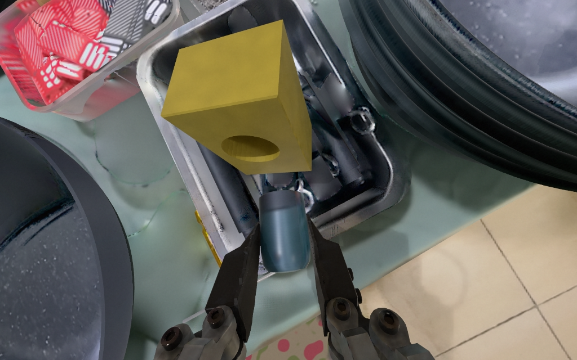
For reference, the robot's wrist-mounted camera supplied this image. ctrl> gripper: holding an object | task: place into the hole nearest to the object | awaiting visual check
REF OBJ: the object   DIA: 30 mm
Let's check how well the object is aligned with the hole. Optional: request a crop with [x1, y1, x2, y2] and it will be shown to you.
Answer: [180, 70, 380, 270]
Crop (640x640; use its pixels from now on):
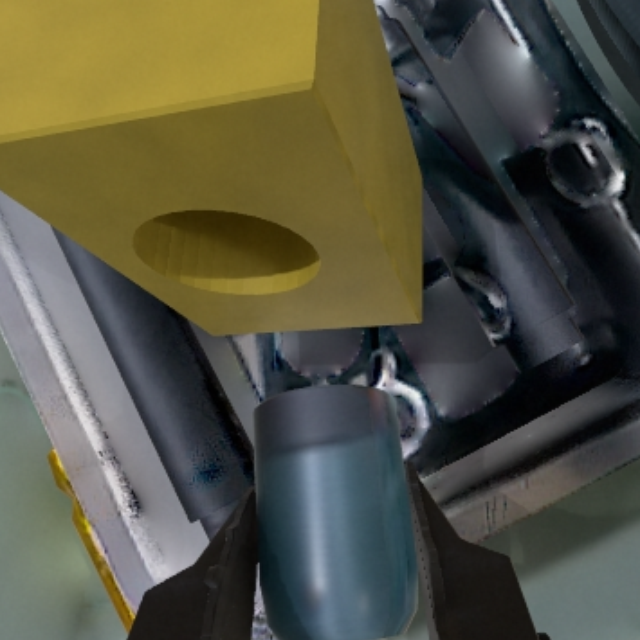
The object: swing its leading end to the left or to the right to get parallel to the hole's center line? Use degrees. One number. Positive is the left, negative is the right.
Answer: -7
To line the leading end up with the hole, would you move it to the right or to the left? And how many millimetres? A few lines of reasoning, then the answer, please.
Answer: Leading end at (324, 406), hole at (228, 258)
Gap along the axis ≈ 24.0 mm
Pushed straight in, it lands at (329, 301)
Its miss has a component of 103.1 px to the right
Scale that way ≈ 4.86 px/mm
Offset = 103.1 / 4.86 = 21.2 mm
So: Left, 21.2 mm
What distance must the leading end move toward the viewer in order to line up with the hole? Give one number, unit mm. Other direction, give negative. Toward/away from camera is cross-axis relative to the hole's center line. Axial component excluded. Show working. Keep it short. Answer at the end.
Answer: Leading end at (324, 406), hole at (228, 258)
Gap along the axis ≈ 24.0 mm
Pushed straight in, it lands at (329, 301)
Its miss has a component of 33.9 px away from the viewer
Scale that way ≈ 1.96 px/mm
Offset = 33.9 / 1.96 = 17.3 mm
So: 17.3
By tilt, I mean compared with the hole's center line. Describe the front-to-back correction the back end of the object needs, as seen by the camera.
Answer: Leaning away from the camera
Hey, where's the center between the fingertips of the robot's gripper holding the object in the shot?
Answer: (332, 480)
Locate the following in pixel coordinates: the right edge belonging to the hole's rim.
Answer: (320, 266)
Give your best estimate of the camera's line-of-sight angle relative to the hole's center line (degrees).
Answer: 64 degrees
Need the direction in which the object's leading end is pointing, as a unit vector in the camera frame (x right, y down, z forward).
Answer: [-0.10, -0.93, 0.36]
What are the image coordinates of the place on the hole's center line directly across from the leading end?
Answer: (215, 379)
